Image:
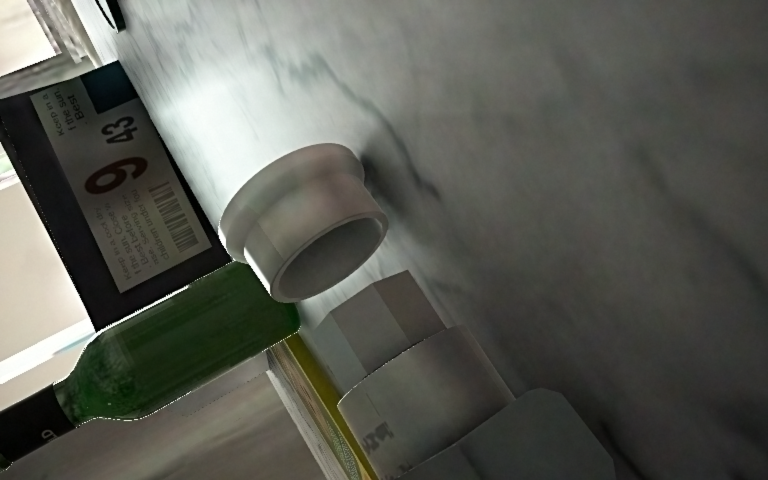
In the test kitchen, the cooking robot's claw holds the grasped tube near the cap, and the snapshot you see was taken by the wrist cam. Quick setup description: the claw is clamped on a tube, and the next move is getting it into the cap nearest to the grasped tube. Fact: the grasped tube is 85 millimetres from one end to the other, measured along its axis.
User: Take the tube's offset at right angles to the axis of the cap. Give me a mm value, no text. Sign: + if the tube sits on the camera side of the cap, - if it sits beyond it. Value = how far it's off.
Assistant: 3.0

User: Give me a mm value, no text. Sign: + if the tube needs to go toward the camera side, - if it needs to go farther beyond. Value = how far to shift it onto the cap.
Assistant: -3.0

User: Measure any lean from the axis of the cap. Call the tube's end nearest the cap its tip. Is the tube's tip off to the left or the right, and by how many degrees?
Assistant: The right, 3.1°

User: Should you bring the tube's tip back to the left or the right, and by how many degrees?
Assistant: The left, 3.1°

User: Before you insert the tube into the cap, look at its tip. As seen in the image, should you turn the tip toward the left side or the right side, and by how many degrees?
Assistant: The left side, 3.1 degrees

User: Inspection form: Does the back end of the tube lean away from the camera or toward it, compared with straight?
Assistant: The back end leans 3.5° away from the camera.
